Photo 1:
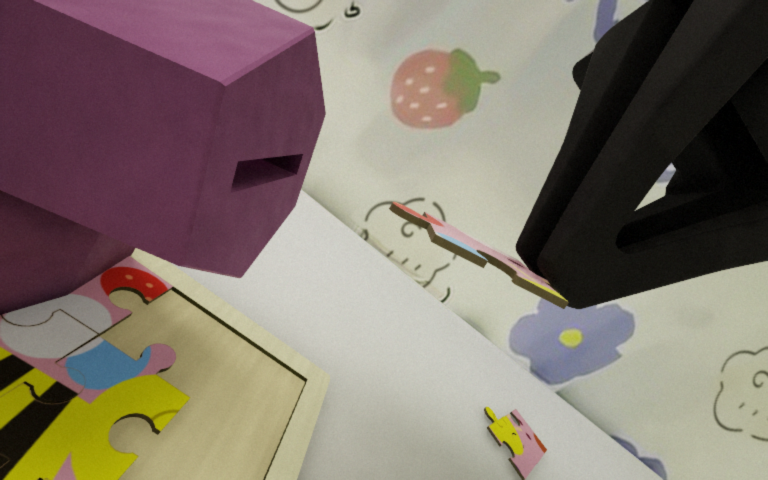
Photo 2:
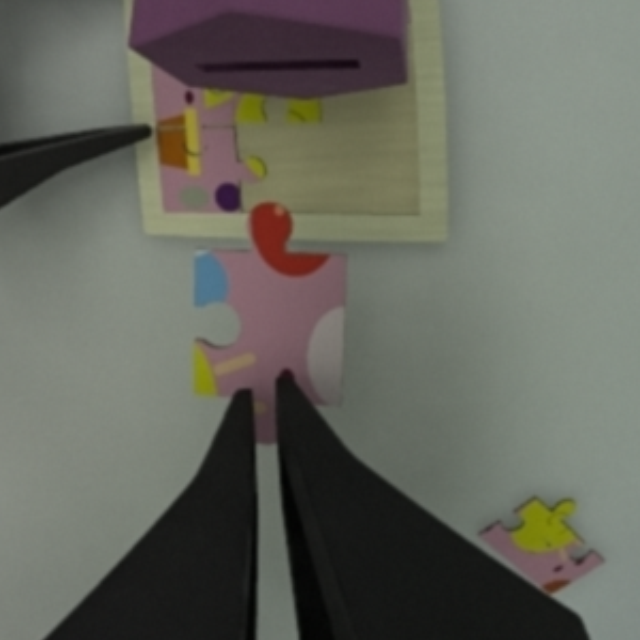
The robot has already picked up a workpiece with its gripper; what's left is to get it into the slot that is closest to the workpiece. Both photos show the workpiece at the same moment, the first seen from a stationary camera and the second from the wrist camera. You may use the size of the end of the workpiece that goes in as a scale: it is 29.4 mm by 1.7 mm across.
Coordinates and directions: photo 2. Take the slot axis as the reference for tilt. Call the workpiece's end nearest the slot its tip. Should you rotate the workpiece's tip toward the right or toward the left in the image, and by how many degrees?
Toward the right, 4°

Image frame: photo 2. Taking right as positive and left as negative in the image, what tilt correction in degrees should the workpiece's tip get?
4°

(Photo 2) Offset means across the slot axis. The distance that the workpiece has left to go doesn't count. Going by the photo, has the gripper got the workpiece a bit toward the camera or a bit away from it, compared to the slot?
A bit toward the camera, 3.1 mm.

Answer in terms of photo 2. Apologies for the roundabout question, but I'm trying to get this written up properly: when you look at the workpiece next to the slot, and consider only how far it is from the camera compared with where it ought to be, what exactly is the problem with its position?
It's too close to the camera

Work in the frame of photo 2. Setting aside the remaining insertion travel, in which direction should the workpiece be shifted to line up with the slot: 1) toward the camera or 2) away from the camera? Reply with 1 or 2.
2

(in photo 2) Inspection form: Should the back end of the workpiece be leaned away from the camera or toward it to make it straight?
The back end should be leaned 3° toward the camera.
